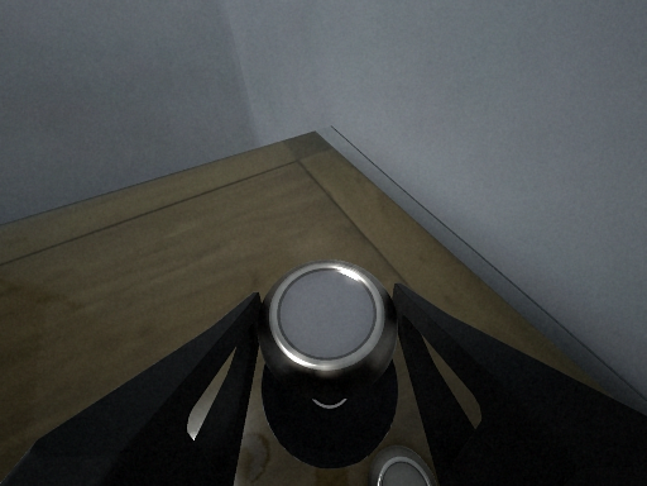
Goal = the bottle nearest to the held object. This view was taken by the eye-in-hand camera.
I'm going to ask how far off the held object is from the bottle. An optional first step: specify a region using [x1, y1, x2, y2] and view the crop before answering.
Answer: [120, 120, 460, 460]
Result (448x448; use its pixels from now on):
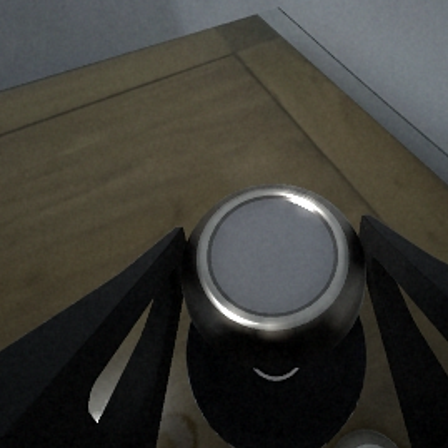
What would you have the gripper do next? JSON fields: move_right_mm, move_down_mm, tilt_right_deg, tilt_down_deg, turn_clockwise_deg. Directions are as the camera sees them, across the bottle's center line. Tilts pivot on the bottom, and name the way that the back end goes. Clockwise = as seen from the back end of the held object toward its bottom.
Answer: {"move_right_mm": 0.6, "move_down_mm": 22.1, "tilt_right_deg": 1, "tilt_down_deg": 7, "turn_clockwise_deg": 0}
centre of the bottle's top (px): (275, 337)
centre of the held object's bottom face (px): (273, 264)
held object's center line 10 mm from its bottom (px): (272, 251)
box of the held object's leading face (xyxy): [183, 193, 364, 371]
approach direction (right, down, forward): [0.02, 0.60, 0.80]
